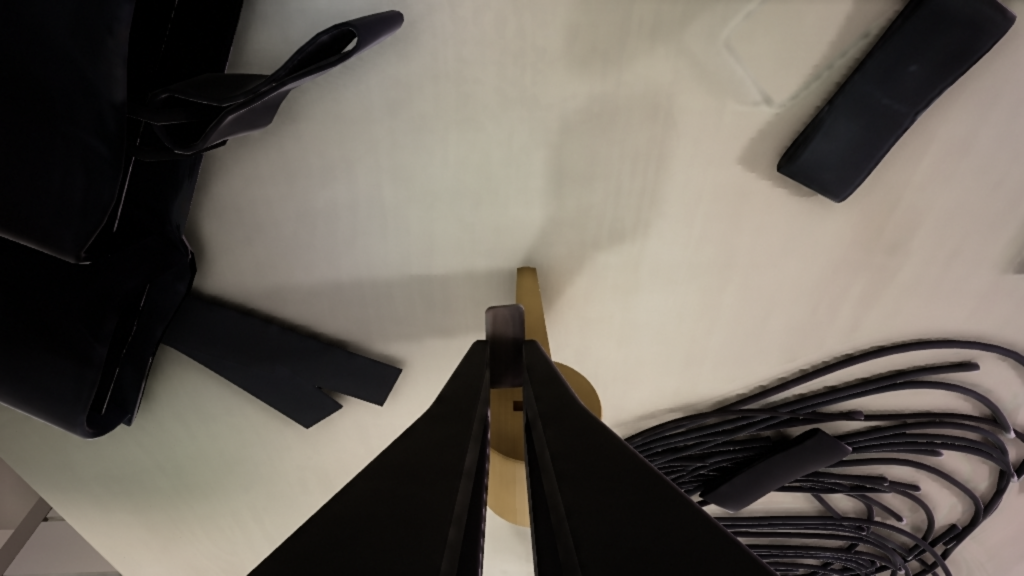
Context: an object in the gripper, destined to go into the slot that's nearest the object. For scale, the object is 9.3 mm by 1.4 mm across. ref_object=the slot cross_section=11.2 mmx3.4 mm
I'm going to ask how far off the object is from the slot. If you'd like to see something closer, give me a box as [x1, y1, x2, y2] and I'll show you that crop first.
[410, 280, 610, 480]
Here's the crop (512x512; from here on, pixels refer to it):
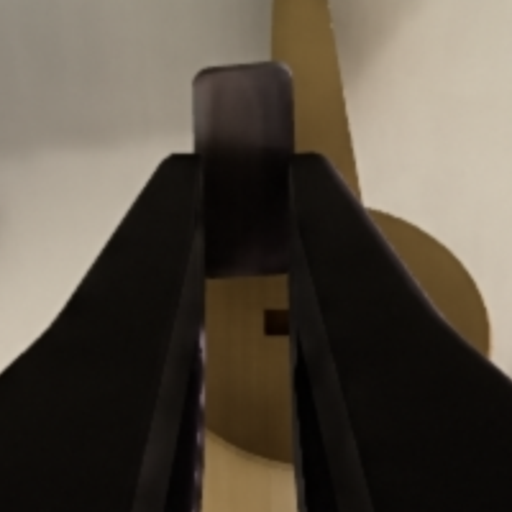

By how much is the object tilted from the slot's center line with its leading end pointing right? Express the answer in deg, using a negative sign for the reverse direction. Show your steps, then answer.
Leading end at (246, 272)
20 mm back along its center line: (239, 67)
If it were straight, that would be at (240, 104)
The difference has a component of 2.5 px left
At about 12.12 px/mm, that's 2.5 / 12.12 = 0.2 mm
Its tail end leans asin(0.2 / 20) = 1° that way, so its leading end points right
Final answer: 1

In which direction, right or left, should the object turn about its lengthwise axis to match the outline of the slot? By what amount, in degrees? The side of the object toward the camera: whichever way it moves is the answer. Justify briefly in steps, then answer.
Across its leading end, its midline runs from (194, 275) to (297, 270)
Matched to the slot, that would run from (194, 274) to (297, 271)
So it's rolled about 2° right
Final answer: left, 2°

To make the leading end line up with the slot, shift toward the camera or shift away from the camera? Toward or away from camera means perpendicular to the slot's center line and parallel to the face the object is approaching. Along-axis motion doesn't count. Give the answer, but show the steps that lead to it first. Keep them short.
Leading end at (246, 272), slot at (321, 321)
Gap along the axis ≈ 13.0 mm
Pushed straight in, it lands at (249, 364)
Its miss has a component of 43.2 px toward the camera
Scale that way ≈ 8.24 px/mm
Offset = 43.2 / 8.24 = 5.2 mm
Final answer: away

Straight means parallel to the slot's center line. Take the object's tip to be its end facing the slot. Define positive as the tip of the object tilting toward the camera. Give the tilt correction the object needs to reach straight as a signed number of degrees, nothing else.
-16

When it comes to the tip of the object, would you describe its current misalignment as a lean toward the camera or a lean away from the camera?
Toward
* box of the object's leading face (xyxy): [194, 266, 298, 279]
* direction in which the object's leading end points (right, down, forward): [0.03, 0.93, 0.36]
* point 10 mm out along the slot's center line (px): (322, 251)
